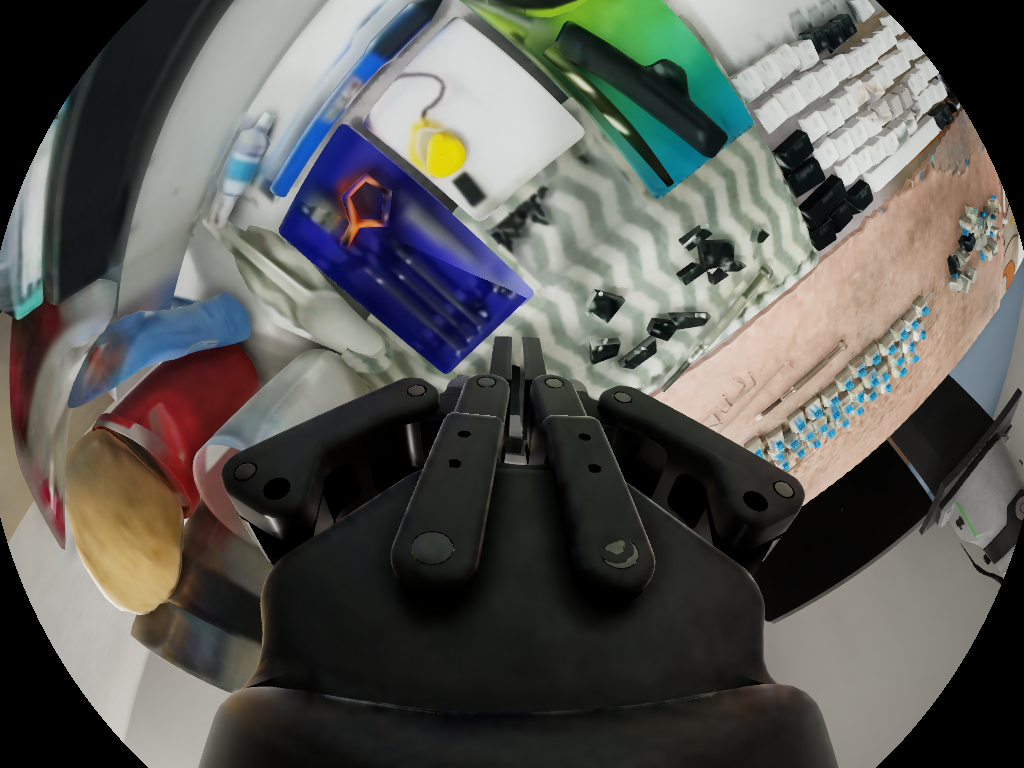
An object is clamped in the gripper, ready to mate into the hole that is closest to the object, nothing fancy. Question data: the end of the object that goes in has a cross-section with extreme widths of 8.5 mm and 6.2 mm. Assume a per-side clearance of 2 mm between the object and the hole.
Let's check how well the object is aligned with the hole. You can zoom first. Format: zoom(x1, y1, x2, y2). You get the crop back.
zoom(430, 370, 560, 500)
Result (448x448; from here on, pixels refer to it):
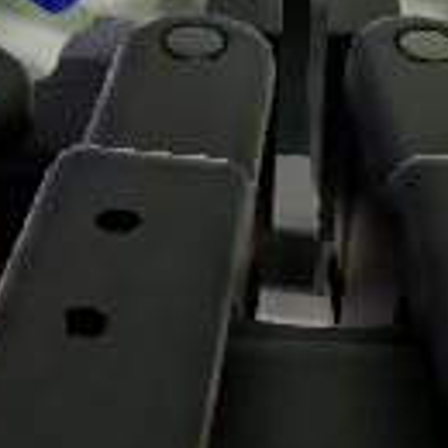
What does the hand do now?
Twist the object 26° anticlockwise, as seen from its back end. Then push it straight in.
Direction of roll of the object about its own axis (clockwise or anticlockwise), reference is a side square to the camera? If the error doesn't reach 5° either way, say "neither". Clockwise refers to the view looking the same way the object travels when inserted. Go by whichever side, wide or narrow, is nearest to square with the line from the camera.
clockwise
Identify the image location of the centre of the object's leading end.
(293, 147)
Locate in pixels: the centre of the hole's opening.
(275, 258)
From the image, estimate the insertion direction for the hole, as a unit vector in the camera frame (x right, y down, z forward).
[-0.10, 0.82, 0.57]
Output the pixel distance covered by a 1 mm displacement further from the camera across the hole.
5.3
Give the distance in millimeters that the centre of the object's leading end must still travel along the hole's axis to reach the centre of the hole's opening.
19 mm
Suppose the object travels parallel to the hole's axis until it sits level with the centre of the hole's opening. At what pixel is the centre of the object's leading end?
(278, 258)
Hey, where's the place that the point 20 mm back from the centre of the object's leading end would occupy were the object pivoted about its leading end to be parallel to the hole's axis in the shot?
(311, 10)
